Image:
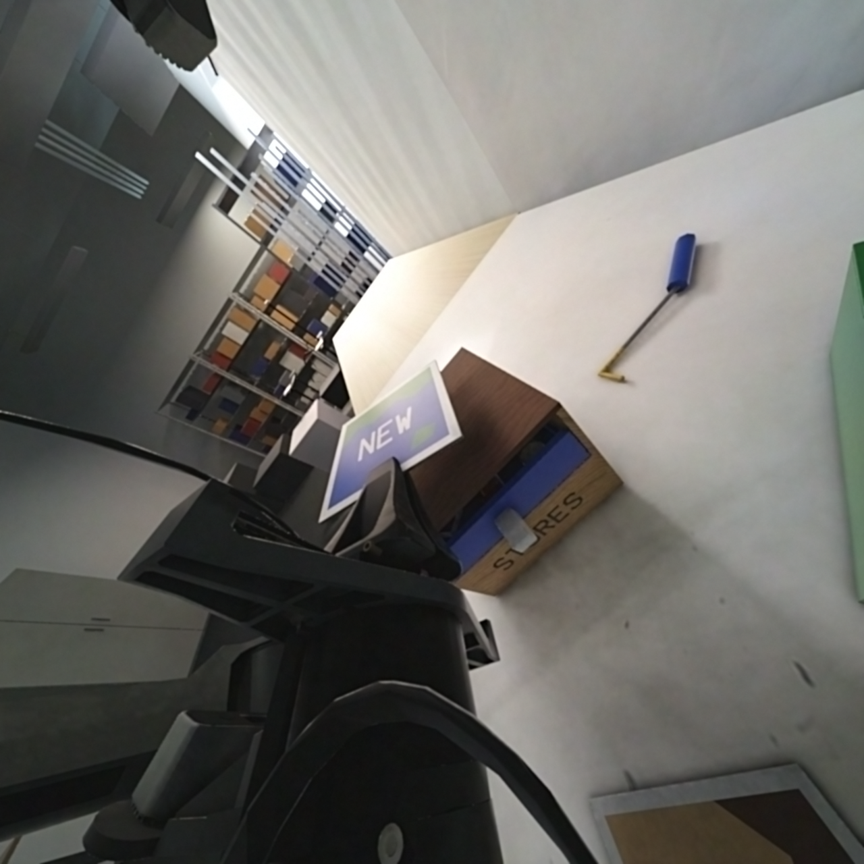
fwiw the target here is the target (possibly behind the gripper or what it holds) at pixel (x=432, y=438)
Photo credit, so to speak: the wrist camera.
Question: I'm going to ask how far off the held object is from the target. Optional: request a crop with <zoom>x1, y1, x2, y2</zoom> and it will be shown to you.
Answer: <zoom>180, 250, 670, 740</zoom>
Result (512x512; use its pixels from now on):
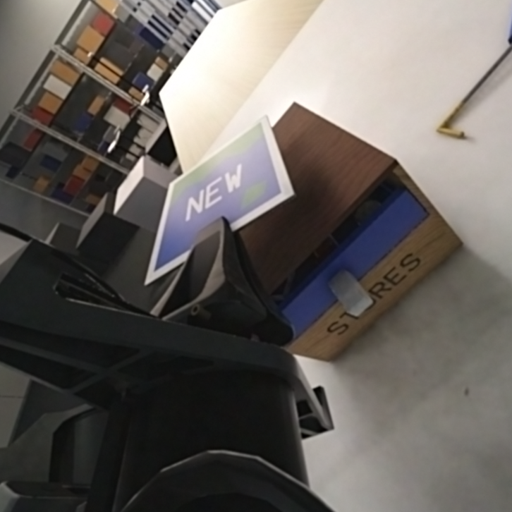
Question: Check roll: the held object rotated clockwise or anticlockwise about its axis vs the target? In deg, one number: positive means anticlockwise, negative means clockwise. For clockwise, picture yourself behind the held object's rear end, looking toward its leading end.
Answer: -12
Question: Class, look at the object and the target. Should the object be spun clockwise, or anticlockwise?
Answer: anticlockwise
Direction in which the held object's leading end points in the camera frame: [0.57, 0.62, 0.55]
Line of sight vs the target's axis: 55 deg
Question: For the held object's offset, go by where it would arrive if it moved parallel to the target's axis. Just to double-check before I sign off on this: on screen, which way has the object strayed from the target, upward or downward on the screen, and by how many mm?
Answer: Downward, 15.2 mm
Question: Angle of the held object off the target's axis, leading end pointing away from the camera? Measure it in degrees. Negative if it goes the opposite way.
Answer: 1
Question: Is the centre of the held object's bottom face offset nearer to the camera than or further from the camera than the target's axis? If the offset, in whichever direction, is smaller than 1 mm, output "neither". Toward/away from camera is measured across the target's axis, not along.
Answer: Nearer
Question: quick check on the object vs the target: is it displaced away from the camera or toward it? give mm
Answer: toward the camera, 5.3 mm
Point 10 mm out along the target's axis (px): (255, 192)
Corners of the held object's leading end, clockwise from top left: (172, 185), (268, 116), (296, 197), (148, 287)
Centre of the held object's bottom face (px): (216, 189)
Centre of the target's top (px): (264, 197)
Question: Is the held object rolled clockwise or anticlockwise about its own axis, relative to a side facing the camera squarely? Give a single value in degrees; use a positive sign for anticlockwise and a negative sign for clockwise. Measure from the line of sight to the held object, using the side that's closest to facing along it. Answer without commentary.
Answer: -26
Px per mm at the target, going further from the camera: 0.7
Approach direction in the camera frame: [0.69, 0.47, 0.55]
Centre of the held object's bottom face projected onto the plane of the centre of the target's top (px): (257, 214)
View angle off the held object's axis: 64 deg
